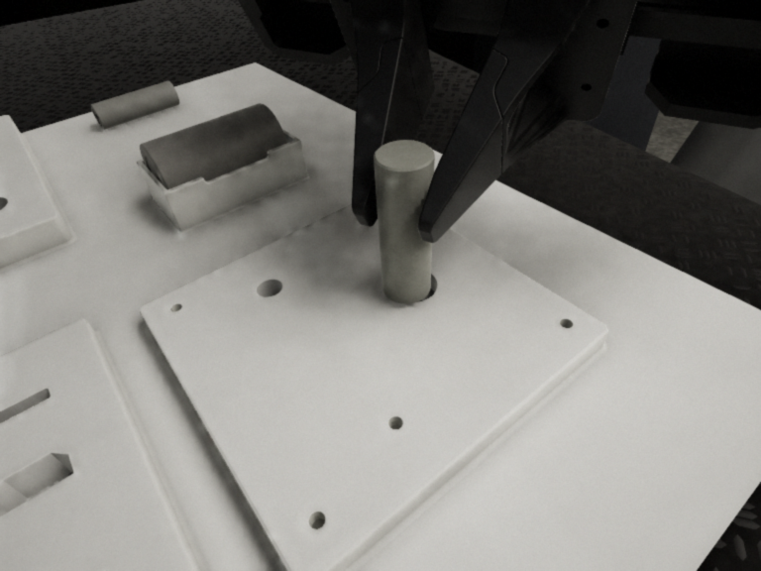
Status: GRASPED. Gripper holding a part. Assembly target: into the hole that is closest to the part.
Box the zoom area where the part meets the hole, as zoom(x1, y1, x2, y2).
zoom(270, 130, 520, 380)
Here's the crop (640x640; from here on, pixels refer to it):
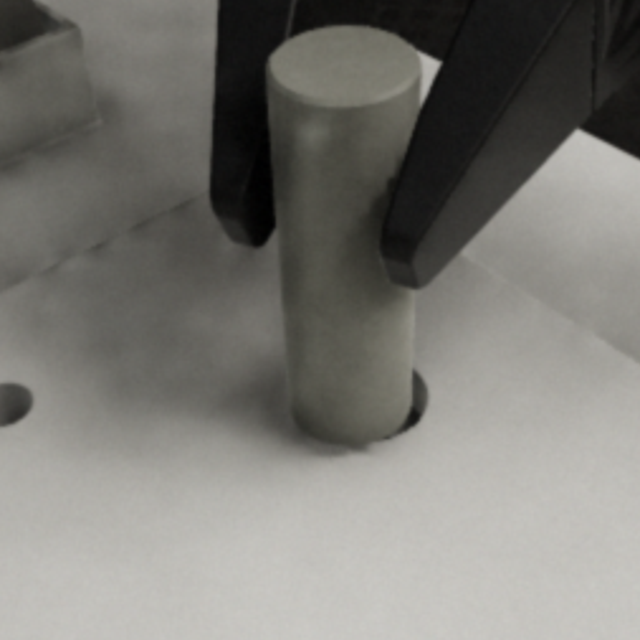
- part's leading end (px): [349, 403]
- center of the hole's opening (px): [362, 395]
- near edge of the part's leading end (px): [351, 448]
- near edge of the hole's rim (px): [364, 442]
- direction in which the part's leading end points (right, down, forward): [0.05, 0.71, 0.70]
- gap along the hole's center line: 1.4 mm
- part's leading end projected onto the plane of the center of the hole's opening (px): [350, 411]
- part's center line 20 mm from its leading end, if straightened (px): [343, 282]

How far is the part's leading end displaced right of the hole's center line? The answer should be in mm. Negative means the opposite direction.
-1.8

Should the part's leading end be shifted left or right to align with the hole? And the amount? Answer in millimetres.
right, 1.8 mm

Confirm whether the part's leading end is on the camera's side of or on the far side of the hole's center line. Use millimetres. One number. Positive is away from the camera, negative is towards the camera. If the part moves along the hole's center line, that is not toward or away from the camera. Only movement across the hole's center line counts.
-2.9

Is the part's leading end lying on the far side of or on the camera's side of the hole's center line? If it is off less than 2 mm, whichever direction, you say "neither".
camera's side
